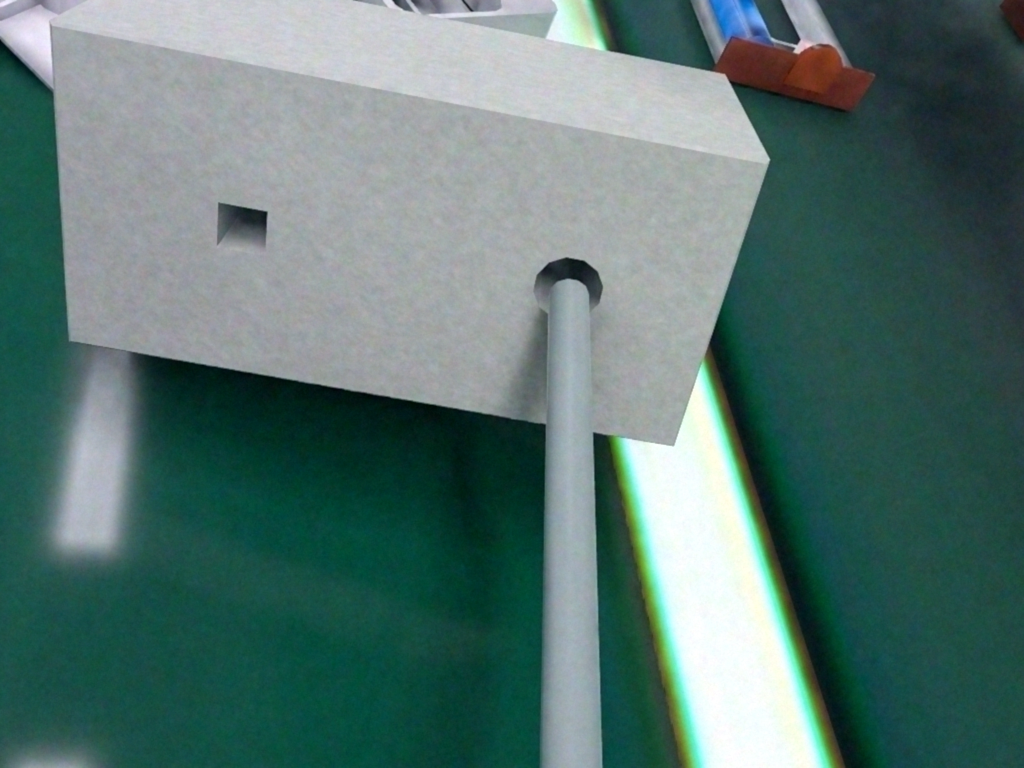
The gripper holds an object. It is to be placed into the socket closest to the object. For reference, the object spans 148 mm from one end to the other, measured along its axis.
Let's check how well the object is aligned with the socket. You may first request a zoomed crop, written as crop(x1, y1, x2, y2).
crop(440, 220, 680, 460)
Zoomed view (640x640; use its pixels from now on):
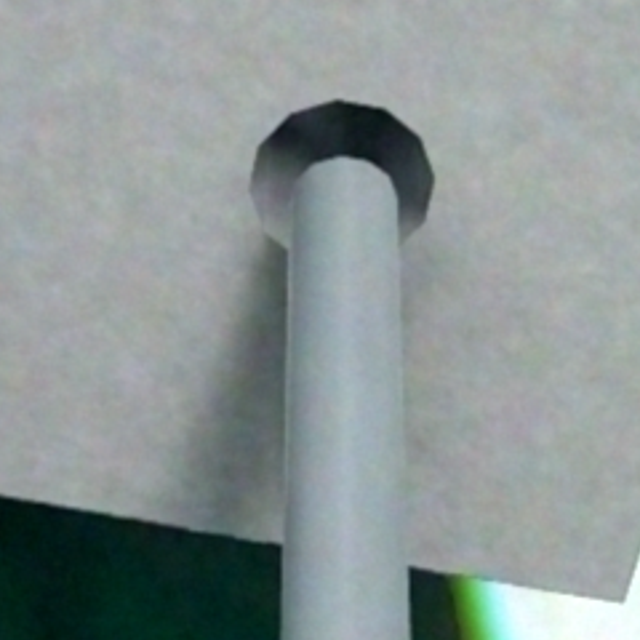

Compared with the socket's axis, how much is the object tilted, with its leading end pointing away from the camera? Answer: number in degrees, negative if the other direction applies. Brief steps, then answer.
Leading end at (343, 200)
30 mm back along its center line: (344, 526)
If it were straight, that would be at (347, 444)
The difference has a component of 87.7 px farther from the camera
At about 14.86 px/mm, that's 87.7 / 14.86 = 5.9 mm
Its tail end leans asin(5.9 / 30) = 11° that way, so its leading end points closer to the camera
Answer: -11
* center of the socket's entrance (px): (341, 184)
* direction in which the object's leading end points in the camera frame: [0.04, -0.69, 0.73]
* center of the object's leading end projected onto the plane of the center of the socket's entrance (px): (342, 185)
